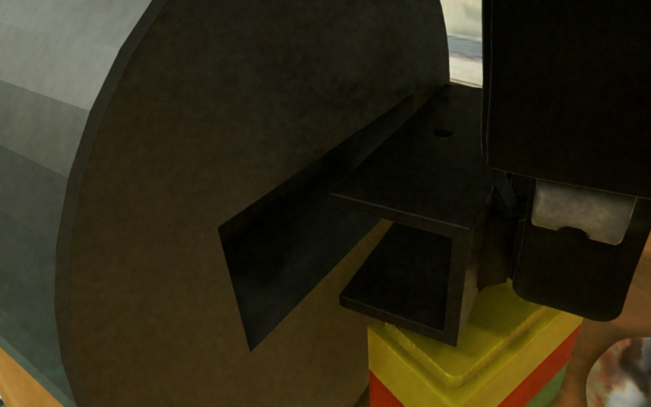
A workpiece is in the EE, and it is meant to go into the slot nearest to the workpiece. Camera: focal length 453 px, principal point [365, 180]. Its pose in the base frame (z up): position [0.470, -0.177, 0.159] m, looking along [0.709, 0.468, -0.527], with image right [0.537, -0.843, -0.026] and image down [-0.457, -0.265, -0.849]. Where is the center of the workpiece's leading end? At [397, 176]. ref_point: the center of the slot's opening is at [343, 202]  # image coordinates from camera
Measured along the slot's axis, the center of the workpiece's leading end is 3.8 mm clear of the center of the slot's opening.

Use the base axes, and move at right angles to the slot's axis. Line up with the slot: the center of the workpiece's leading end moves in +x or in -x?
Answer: -x
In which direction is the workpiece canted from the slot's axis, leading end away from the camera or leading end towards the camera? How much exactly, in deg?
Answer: Towards, 5 degrees
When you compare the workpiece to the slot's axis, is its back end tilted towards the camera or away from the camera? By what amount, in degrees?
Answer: Away, 5 degrees
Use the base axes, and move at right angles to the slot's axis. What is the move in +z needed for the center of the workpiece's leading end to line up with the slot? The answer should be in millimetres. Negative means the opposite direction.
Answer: 2.6
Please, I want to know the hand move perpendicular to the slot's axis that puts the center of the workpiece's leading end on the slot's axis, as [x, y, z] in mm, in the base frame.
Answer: [-22.4, 0.0, 2.6]
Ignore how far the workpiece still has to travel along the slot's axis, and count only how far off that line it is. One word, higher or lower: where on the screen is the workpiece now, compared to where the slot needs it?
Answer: higher
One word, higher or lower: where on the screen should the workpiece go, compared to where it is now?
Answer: lower
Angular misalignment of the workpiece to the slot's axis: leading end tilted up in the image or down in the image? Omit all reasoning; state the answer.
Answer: Down
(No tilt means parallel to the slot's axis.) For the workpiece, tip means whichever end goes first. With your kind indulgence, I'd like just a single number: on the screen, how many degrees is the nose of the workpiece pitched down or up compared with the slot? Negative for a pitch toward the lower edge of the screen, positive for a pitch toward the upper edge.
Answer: -4°
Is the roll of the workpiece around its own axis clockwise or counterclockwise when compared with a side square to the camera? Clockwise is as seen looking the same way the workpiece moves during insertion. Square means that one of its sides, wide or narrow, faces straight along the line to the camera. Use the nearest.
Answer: Counterclockwise
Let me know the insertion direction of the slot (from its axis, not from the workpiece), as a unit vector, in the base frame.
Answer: [0.00, 1.00, 0.00]
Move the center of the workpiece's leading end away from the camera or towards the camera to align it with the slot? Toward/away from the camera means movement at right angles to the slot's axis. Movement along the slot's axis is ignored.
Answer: Towards
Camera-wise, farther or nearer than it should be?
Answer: Farther
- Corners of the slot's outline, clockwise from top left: [217, 227], [413, 91], [410, 189], [249, 353]
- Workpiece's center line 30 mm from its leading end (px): [498, 200]
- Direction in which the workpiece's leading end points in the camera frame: [-0.89, -0.22, 0.39]
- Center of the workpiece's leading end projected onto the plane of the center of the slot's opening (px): [386, 173]
